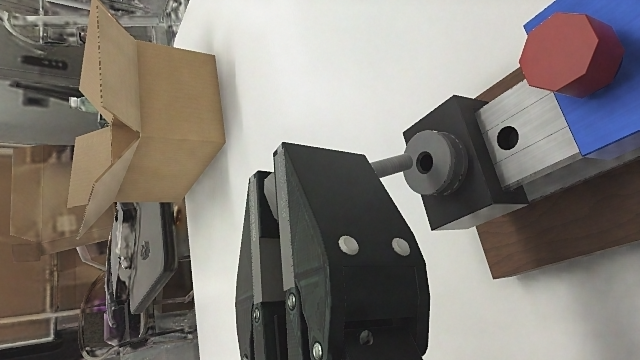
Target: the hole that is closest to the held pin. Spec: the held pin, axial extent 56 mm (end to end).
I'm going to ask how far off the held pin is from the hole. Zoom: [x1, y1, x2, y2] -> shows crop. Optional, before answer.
[350, 100, 450, 200]
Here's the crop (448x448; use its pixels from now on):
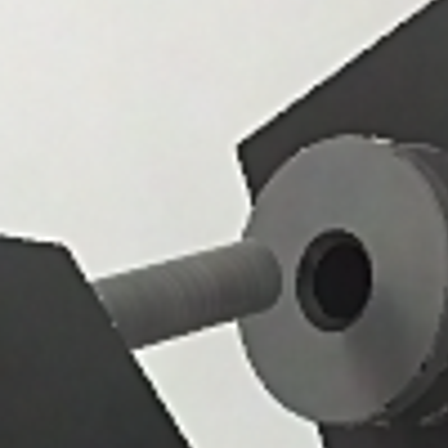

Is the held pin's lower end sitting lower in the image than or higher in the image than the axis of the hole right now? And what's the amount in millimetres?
0.1 mm higher

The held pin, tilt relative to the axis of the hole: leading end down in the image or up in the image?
up

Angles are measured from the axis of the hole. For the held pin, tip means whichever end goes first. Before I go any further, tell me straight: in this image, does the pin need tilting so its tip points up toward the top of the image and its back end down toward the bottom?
No

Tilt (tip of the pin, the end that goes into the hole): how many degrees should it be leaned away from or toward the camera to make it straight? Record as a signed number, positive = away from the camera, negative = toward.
-5°

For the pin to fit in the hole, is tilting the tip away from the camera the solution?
No
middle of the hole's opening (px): [333, 280]
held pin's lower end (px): [260, 273]
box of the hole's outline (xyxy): [301, 237, 366, 324]
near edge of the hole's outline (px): [367, 283]
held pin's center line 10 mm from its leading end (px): [174, 298]
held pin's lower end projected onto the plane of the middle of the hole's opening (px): [336, 279]
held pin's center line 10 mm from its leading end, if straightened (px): [166, 266]
